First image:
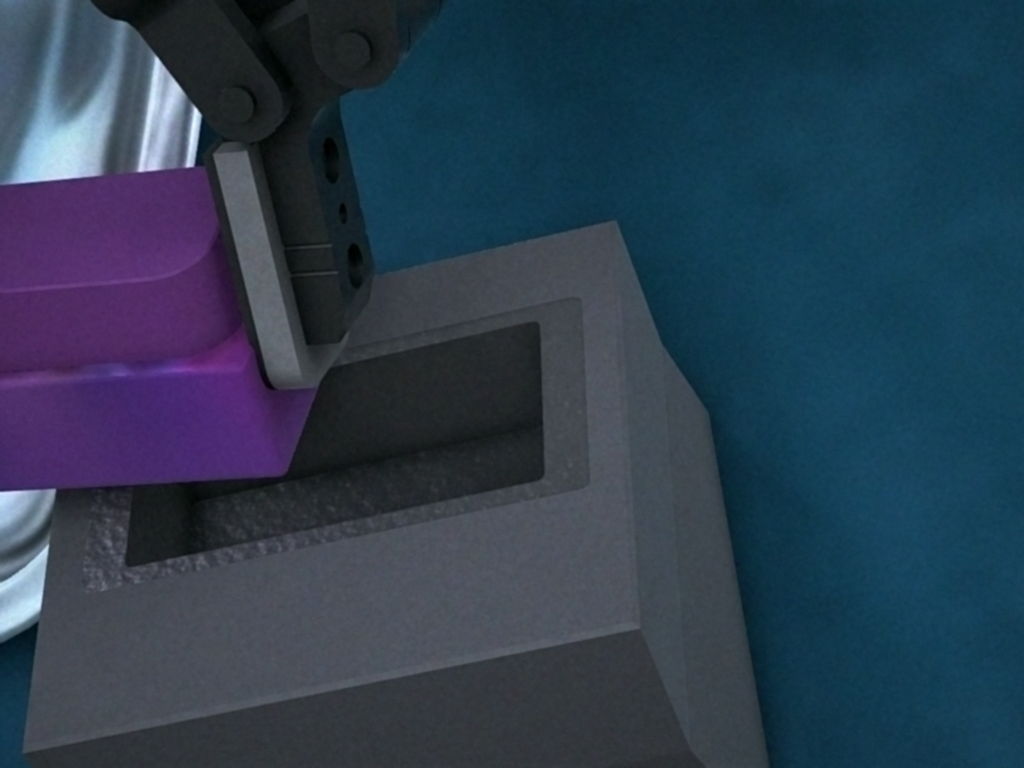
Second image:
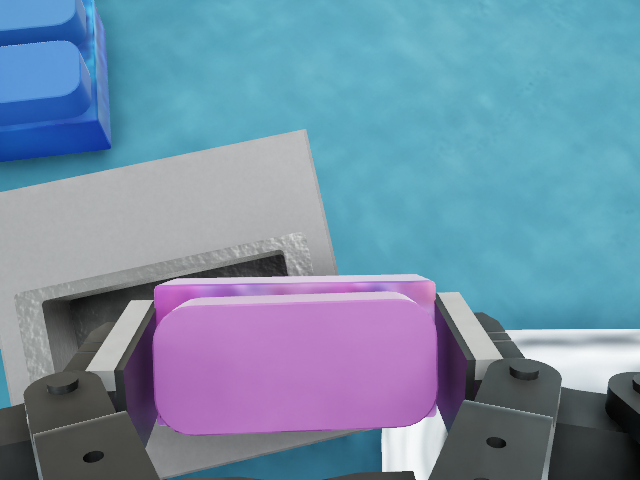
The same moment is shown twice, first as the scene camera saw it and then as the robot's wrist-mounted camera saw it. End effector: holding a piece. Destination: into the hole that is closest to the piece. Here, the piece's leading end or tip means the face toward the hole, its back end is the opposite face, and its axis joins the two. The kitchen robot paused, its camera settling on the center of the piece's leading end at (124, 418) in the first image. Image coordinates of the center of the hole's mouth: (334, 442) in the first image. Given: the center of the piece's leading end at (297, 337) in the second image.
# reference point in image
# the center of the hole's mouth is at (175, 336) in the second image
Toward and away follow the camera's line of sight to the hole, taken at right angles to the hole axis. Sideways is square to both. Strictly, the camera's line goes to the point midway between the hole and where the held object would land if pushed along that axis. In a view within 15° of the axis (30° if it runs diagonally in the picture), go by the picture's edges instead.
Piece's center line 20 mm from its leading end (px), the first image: (77, 317)
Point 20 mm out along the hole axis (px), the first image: (289, 350)
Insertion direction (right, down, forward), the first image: [0.29, 0.67, 0.68]
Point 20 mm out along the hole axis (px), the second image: (161, 341)
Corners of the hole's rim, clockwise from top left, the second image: (40, 301), (282, 248), (309, 370), (65, 426)
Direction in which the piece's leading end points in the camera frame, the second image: [-0.05, -0.02, 1.00]
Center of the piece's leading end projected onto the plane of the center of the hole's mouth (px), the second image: (297, 335)
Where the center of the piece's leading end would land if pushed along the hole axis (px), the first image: (143, 452)
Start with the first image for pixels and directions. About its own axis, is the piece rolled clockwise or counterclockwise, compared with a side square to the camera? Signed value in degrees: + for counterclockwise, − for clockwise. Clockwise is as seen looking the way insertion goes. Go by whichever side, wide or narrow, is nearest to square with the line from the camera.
-33
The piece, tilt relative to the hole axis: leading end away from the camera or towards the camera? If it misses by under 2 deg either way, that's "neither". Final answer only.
Towards
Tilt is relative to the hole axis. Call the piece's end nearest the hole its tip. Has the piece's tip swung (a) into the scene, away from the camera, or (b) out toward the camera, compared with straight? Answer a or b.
b
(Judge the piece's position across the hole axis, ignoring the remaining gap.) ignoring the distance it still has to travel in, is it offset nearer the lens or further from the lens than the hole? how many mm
further from the lens, 18 mm
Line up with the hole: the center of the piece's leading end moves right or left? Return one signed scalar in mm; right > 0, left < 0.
+26
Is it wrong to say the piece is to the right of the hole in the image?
Yes
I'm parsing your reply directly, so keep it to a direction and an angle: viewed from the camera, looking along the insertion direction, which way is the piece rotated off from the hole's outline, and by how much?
clockwise 11°
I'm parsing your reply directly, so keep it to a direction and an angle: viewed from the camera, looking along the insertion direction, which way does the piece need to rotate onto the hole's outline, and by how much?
counterclockwise 11°
